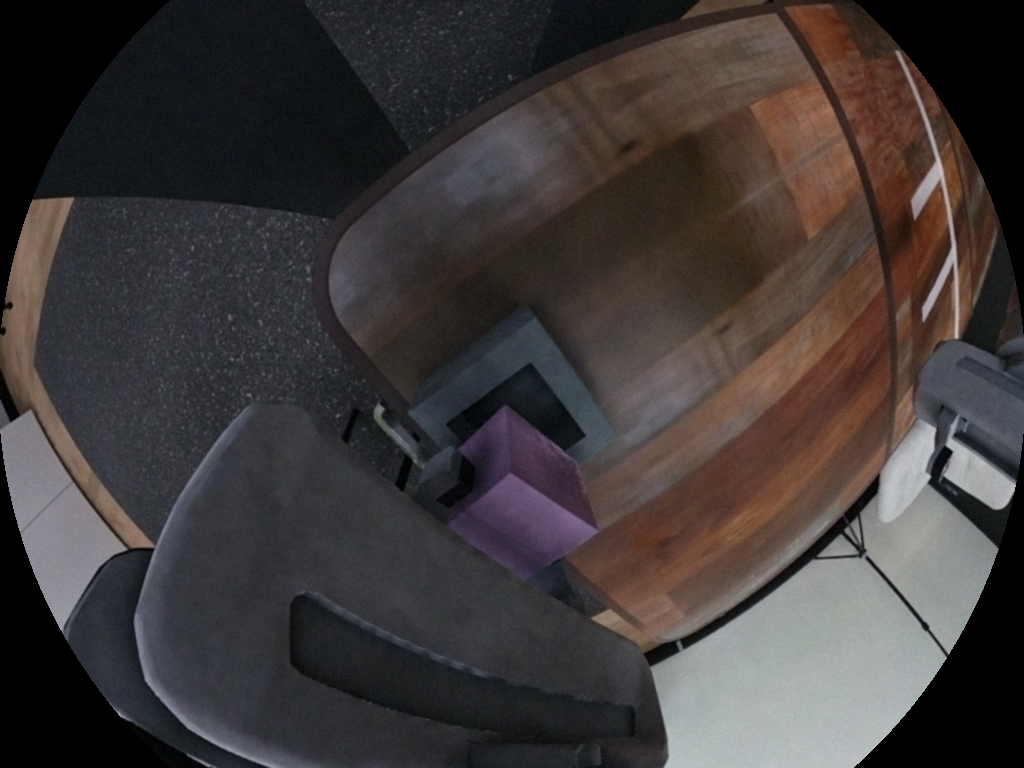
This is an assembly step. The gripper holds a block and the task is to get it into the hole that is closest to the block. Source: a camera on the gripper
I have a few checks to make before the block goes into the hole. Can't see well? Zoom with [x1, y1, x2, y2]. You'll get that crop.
[350, 310, 640, 600]
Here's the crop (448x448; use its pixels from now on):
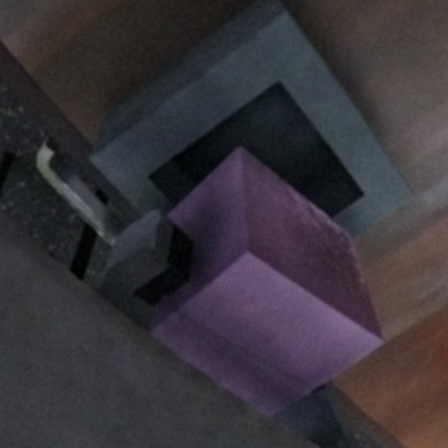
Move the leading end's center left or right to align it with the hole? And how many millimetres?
Right, 8 mm
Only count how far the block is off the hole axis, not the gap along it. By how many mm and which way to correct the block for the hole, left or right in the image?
8 mm right
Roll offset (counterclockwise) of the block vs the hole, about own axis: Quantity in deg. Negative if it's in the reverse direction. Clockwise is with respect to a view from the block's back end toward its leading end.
11
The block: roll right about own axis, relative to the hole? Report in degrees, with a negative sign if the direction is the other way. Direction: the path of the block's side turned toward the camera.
-11
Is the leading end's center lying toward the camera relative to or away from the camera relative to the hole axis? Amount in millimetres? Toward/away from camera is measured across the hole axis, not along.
Away, 15 mm
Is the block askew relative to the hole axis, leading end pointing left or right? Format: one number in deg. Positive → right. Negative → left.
3
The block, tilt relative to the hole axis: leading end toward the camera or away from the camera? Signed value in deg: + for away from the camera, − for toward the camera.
-3
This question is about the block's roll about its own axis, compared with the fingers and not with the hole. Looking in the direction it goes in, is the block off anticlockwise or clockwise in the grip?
anticlockwise
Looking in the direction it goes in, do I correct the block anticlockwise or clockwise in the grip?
clockwise
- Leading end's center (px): [243, 239]
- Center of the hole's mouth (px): [259, 186]
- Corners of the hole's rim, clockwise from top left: [146, 176], [279, 79], [365, 194], [242, 275]
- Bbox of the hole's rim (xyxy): [146, 79, 365, 275]
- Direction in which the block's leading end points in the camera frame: [-0.05, -0.42, 0.91]
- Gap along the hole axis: 5 mm
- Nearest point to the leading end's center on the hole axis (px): [261, 194]
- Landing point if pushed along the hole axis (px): [242, 231]
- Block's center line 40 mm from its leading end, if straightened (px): [256, 322]
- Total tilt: 5°
